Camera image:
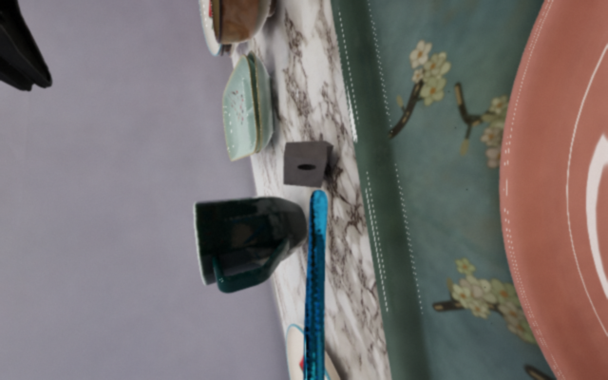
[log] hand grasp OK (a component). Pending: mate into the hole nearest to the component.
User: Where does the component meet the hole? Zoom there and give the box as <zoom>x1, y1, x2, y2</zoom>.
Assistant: <zoom>260, 140, 360, 240</zoom>
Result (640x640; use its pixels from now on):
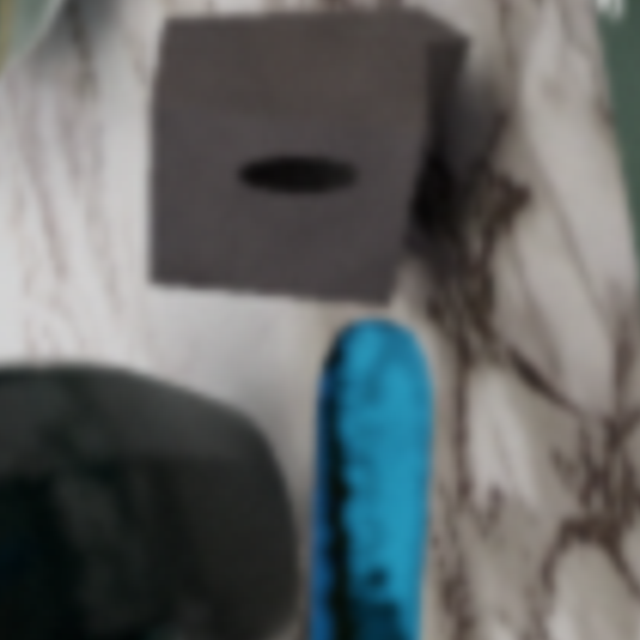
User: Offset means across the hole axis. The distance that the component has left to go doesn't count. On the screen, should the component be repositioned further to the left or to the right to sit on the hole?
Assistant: It should be repositioned further to the left.
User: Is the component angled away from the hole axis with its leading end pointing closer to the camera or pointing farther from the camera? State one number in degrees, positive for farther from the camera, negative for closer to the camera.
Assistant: 9
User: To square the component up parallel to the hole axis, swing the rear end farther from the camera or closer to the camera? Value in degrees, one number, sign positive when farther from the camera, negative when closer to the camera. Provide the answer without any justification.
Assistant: 9
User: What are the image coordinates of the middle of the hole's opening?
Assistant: (299, 175)
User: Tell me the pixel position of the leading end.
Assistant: (377, 321)
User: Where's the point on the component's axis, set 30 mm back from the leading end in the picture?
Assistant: (375, 528)
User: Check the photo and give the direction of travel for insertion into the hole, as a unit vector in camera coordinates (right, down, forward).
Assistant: [0.05, -0.76, 0.65]
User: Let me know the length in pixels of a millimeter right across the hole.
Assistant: 8.2
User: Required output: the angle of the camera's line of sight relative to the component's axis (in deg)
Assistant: 41°
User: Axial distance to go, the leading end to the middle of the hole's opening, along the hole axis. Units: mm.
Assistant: 24.1 mm
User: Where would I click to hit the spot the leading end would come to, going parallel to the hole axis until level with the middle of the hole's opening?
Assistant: (378, 172)
